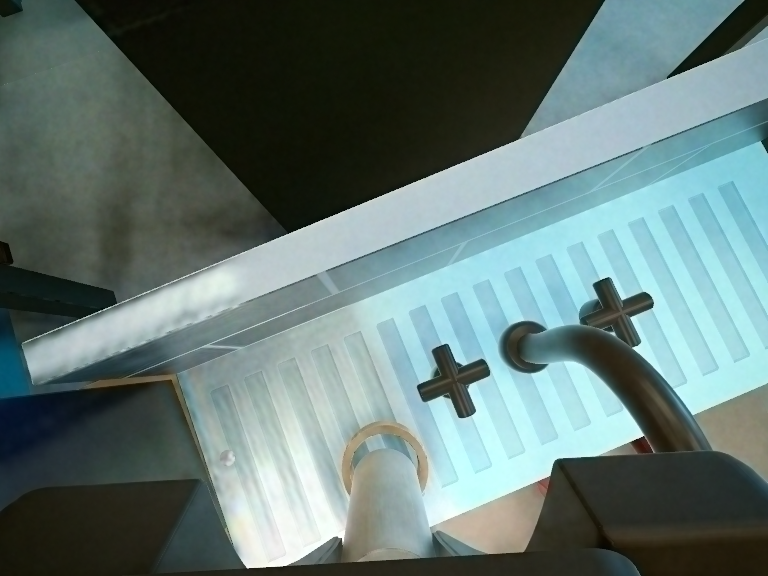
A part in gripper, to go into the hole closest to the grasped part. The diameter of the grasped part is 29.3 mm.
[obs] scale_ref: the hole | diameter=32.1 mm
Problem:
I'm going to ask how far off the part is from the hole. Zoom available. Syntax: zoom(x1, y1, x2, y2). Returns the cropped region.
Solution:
zoom(240, 336, 480, 576)
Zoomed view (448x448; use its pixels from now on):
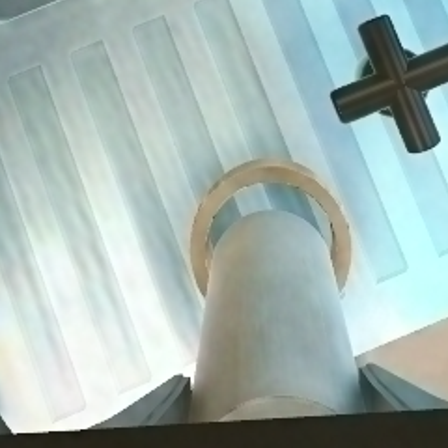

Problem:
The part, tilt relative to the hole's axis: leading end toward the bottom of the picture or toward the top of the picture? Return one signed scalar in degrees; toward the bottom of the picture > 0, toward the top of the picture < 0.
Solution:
-5.9

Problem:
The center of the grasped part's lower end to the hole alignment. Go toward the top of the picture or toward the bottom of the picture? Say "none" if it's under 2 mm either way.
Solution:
Up

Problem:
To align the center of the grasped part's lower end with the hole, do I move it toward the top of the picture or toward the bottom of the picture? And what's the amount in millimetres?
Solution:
3.6 mm up
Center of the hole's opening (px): [270, 249]
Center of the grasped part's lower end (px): [271, 270]
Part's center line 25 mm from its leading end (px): [273, 313]
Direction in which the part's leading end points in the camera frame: [-0.01, 0.05, 1.00]
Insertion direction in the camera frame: [0.00, 0.15, 0.99]

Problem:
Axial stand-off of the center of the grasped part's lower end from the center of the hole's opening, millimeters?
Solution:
Hard to tell when looking along the axis: about 0 to 23 mm. A look from the side would help.
